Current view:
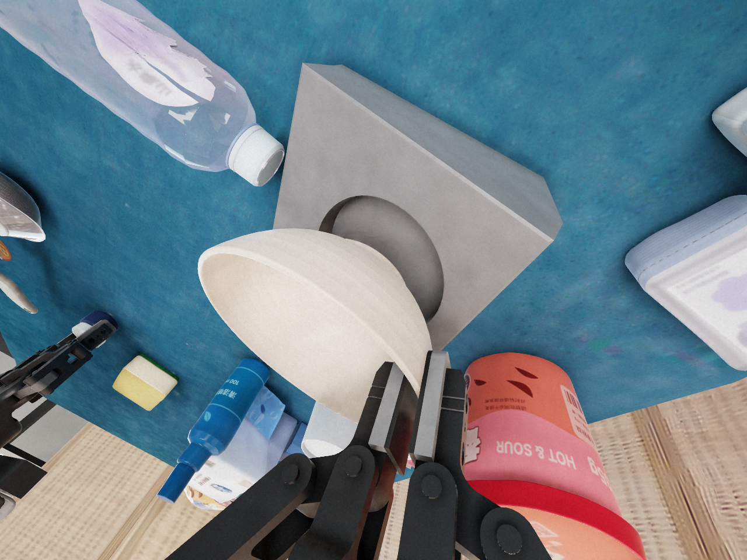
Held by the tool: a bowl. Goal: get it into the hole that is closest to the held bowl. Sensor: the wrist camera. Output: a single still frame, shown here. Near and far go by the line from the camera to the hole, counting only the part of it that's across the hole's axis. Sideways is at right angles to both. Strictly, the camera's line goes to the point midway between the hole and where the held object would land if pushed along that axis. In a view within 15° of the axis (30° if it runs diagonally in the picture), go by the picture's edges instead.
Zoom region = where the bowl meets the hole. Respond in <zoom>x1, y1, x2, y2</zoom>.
<zoom>220, 110, 520, 410</zoom>
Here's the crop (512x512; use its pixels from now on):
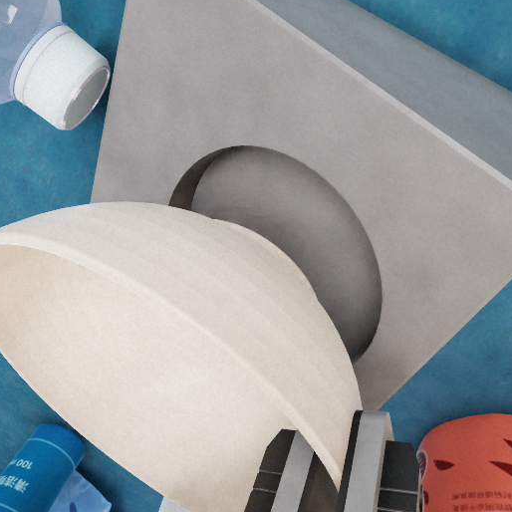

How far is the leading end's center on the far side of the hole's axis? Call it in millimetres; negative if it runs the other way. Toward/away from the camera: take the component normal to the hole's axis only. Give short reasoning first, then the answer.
Leading end at (241, 288), hole at (259, 272)
Gap along the axis ≈ 10.5 mm
Pushed straight in, it lands at (260, 275)
Its miss has a component of 1.7 px further from the camera
Scale that way ≈ 2.12 px/mm
Offset = 1.7 / 2.12 = 0.8 mm
So: 0.8

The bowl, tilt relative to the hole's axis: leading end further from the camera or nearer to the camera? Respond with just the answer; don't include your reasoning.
nearer

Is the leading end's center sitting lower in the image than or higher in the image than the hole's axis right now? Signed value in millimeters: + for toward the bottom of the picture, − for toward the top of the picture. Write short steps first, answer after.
Leading end at (241, 288), hole at (259, 272)
Gap along the axis ≈ 10.5 mm
Pushed straight in, it lands at (260, 275)
Its miss has a component of 3.2 px toward the bottom of the picture
Scale that way ≈ 2.99 px/mm
Offset = 3.2 / 2.99 = 1.1 mm
So: 1.1
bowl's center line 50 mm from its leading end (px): (143, 410)
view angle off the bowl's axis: 56°
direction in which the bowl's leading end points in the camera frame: [0.50, -0.65, 0.58]
